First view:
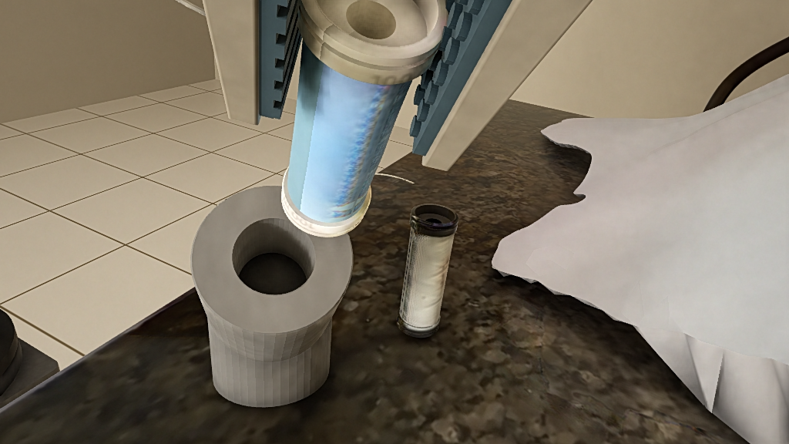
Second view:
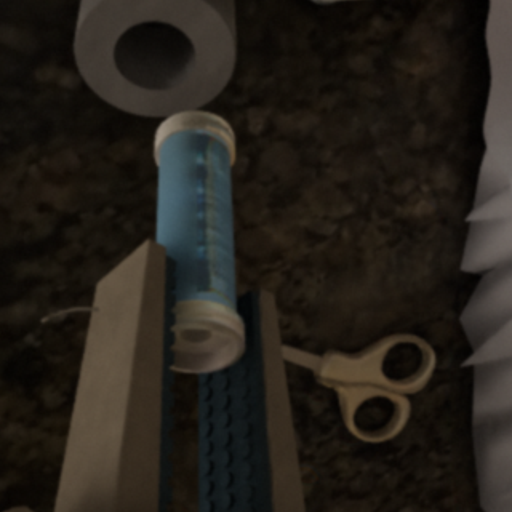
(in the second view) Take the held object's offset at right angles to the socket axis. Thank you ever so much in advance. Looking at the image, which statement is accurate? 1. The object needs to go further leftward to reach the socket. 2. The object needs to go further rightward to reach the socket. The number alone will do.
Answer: 1
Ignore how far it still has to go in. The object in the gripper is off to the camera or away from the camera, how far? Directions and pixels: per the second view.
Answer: Away from the camera, 1 mm.
